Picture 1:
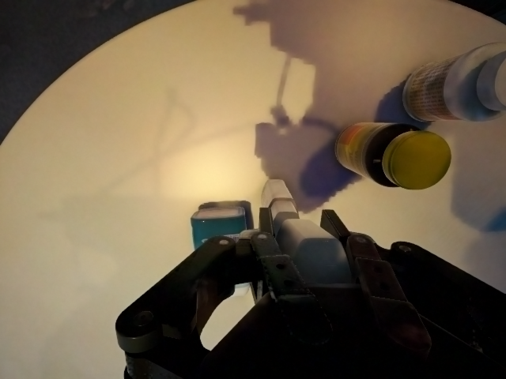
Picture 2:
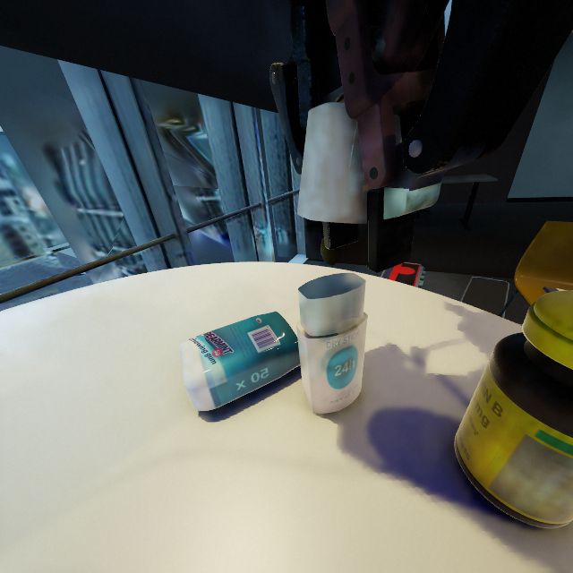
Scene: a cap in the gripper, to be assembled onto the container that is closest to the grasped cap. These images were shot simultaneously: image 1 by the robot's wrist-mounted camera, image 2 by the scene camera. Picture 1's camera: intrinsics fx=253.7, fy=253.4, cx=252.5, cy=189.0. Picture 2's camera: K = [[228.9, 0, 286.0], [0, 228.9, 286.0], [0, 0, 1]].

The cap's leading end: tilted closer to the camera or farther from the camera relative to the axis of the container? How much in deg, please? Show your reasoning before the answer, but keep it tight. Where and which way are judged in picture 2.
If it were straight, the cap would be seen about 77° from end-on
It's seen about 82° from end-on
Its tail end leans 82 - 77 = 5° farther from the camera, so its leading end points closer to the camera
So: 5° closer

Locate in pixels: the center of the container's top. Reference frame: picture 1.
(286, 237)

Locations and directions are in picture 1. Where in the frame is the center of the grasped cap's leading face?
(296, 256)

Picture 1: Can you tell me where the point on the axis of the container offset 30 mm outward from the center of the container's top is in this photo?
(292, 258)

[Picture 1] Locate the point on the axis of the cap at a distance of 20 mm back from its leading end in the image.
(305, 269)

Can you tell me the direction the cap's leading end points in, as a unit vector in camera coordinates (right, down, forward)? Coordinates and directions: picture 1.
[-0.05, -0.07, 1.00]

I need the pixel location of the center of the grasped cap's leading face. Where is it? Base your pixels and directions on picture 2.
(341, 217)

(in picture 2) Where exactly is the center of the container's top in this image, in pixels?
(332, 284)

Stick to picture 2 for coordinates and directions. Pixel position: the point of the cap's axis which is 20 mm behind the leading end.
(350, 174)

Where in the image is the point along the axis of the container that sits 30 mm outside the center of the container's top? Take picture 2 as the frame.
(331, 234)

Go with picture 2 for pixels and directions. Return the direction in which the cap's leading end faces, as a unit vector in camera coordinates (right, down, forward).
[-0.09, 0.89, 0.45]

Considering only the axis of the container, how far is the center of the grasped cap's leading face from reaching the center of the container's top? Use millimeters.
37.9 mm

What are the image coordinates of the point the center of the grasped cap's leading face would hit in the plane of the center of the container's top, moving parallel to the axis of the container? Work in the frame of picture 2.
(341, 282)

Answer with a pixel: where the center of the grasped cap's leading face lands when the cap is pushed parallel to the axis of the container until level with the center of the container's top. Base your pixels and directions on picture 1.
(287, 230)

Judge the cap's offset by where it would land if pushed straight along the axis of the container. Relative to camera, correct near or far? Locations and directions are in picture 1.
Far

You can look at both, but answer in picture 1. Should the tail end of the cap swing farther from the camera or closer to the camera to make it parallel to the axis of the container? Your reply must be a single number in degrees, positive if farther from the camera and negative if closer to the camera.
10

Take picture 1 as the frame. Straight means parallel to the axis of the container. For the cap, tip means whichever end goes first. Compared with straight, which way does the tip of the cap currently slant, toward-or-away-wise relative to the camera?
Away from the camera
